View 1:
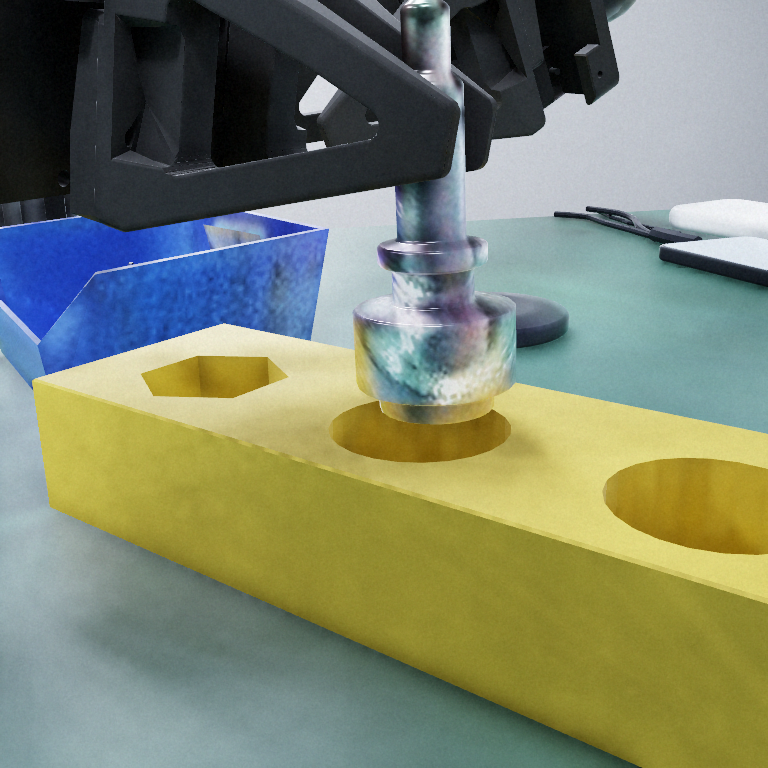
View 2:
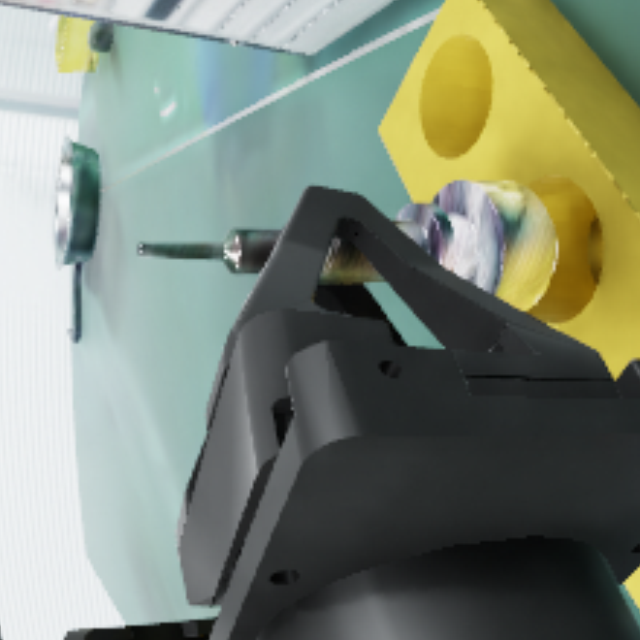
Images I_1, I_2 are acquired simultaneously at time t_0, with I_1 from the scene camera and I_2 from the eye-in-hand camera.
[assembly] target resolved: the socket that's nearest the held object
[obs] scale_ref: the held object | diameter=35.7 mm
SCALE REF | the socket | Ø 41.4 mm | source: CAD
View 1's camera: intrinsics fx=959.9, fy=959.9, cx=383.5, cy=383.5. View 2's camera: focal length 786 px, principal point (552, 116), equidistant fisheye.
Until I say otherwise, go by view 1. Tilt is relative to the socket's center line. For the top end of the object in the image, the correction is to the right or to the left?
right

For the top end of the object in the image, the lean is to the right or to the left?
left

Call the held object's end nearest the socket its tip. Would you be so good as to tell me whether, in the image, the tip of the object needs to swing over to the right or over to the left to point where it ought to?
It needs to swing 1.6° over to the left.

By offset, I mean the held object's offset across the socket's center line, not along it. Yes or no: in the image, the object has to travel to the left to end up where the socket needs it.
Yes

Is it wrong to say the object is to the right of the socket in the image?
No

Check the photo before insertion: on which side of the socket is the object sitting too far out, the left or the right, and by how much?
The right, 4.0 mm
